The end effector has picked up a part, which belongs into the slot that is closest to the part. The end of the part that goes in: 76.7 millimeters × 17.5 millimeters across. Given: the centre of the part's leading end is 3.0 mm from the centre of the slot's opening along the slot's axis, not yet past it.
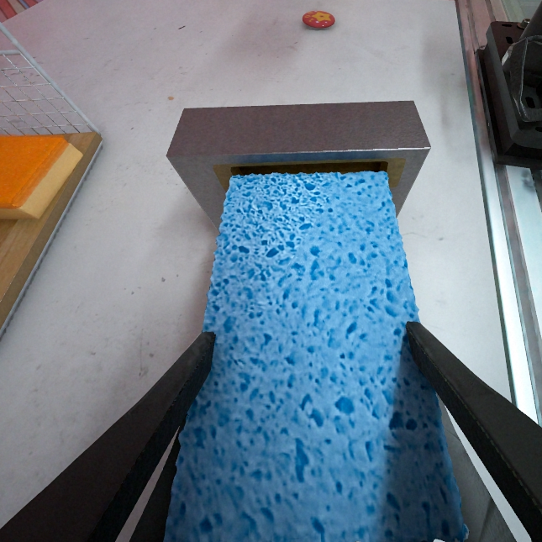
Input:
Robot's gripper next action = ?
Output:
It's lined up and straight, so push it straight in.
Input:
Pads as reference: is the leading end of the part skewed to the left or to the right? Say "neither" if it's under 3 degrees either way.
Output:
neither
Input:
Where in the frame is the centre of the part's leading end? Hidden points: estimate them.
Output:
(309,181)
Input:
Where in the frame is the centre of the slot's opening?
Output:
(310,176)
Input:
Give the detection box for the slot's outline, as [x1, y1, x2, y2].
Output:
[228, 161, 390, 190]
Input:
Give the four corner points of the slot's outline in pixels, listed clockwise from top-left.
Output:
(228,166), (390,161), (382,185), (239,190)
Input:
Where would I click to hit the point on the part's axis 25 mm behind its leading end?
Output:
(310,223)
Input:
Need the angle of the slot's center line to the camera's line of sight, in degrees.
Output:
49
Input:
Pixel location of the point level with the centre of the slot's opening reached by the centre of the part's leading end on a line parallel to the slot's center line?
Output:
(309,176)
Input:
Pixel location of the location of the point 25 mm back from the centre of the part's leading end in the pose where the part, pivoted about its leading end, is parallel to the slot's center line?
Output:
(310,223)
